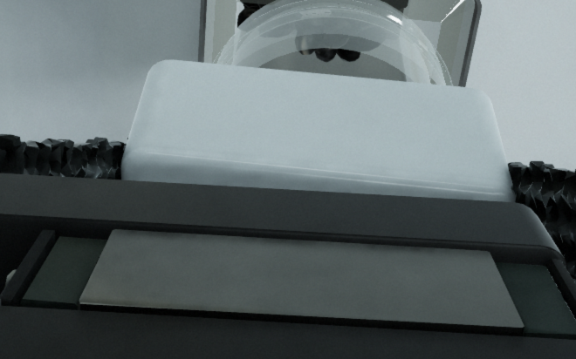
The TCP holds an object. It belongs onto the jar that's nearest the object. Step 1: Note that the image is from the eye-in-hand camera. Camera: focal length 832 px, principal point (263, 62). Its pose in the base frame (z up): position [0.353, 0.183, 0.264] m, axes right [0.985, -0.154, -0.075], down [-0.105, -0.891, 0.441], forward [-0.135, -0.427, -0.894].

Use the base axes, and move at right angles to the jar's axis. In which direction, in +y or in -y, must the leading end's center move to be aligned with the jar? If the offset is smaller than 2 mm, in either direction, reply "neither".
+y

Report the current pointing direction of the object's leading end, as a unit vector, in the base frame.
[0.01, 0.16, -0.99]

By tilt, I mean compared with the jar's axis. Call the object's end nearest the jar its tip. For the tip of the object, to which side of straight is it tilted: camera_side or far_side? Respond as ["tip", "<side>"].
["tip", "camera_side"]

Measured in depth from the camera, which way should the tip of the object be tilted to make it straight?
Away from the camera

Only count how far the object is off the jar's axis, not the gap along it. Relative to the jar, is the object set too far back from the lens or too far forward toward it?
Too far back from the lens, 3 mm.

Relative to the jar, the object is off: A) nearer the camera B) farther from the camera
B

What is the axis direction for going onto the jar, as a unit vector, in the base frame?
[0.00, 0.00, -1.00]

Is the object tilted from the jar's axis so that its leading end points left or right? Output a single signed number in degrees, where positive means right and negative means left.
-0.6

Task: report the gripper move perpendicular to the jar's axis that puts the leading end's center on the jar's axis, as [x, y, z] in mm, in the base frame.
[4.4, 2.4, 0.0]

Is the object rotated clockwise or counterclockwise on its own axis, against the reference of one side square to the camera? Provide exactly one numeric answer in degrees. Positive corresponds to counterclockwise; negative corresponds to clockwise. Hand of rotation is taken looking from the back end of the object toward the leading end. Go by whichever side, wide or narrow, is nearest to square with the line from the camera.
-4.2

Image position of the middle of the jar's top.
(326, 151)

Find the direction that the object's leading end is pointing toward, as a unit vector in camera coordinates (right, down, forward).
[0.06, -0.58, 0.81]

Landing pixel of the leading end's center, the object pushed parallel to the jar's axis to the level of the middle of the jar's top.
(306, 163)

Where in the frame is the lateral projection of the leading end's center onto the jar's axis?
(326, 186)
